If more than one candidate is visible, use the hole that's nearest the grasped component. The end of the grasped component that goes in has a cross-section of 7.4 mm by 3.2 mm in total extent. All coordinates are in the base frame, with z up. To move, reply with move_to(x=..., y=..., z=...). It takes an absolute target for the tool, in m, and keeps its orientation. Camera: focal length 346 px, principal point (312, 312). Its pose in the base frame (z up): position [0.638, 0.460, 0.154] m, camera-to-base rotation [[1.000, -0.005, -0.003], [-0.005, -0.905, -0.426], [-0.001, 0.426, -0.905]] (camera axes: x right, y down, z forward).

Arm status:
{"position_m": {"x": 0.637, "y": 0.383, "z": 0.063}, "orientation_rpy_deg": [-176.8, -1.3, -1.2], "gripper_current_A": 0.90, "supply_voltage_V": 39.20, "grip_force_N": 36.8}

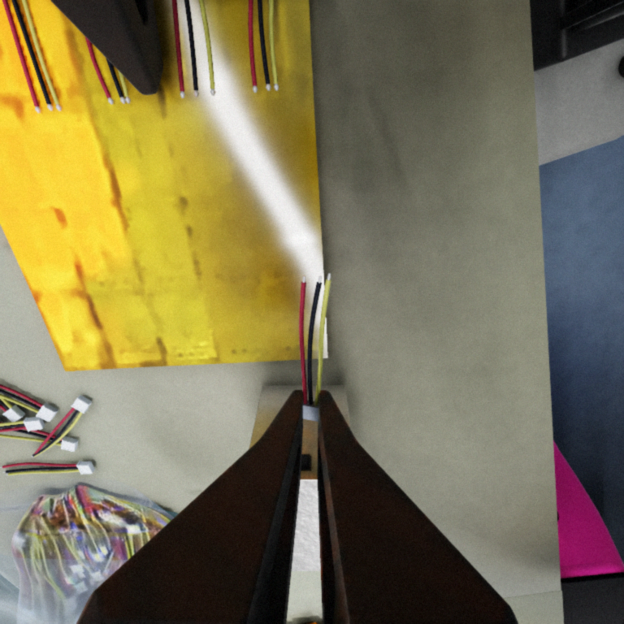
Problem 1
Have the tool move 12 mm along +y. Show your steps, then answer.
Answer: Now at {"x": 0.637, "y": 0.383, "z": 0.063}
Move by {"x": 0.000, "y": 0.012, "z": 0.000}
x: 0.637 + 0.000 = 0.637
y: 0.383 + 0.012 = 0.395
z: 0.063 + 0.000 = 0.063
Answer: move_to(x=0.637, y=0.395, z=0.063)
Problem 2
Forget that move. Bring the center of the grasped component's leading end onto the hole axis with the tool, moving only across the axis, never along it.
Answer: move_to(x=0.631, y=0.383, z=0.063)
